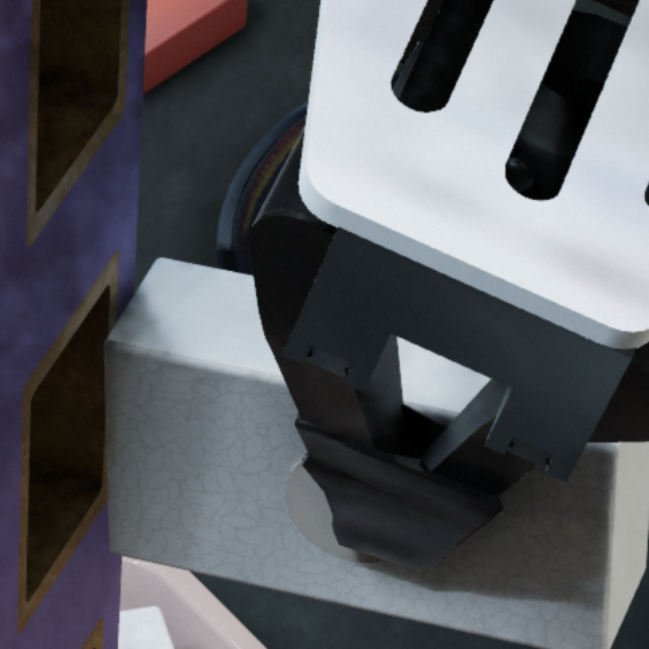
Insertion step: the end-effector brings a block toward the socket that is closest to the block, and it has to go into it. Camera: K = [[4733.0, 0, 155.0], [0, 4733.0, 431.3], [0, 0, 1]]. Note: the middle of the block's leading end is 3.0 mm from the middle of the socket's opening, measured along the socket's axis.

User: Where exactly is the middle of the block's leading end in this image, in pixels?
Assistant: (131, 405)
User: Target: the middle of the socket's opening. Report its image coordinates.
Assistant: (67, 445)
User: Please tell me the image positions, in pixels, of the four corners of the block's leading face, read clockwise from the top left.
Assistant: (156, 252), (160, 465), (106, 556), (101, 341)
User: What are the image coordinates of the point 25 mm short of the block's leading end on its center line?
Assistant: (305, 441)
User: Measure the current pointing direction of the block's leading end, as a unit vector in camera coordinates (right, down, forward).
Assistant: [-0.94, -0.20, 0.28]
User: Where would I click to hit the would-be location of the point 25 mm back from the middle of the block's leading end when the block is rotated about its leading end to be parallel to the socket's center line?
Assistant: (299, 463)
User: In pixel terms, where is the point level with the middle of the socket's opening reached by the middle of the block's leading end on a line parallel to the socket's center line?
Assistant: (111, 398)
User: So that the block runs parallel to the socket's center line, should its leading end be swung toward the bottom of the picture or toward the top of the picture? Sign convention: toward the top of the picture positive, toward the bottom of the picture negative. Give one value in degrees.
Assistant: 7
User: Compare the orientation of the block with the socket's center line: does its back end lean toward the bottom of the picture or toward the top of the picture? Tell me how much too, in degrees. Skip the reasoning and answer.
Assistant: 7° up
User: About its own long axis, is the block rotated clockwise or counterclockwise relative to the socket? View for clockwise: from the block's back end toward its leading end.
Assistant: clockwise
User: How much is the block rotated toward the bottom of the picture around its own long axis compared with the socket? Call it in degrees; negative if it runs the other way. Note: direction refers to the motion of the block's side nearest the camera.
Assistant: -6
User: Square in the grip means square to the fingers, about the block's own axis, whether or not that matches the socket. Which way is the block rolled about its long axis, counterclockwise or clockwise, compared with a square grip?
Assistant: clockwise
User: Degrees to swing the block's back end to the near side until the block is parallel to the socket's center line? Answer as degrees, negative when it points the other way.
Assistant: -1
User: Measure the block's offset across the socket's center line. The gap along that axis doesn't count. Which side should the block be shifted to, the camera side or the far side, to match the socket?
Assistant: The camera side, 12.5 mm.
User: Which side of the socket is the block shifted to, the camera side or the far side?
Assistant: The far side, 12.5 mm.
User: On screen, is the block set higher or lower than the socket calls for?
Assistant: higher
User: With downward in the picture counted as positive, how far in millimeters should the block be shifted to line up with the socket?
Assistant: +7.9 mm
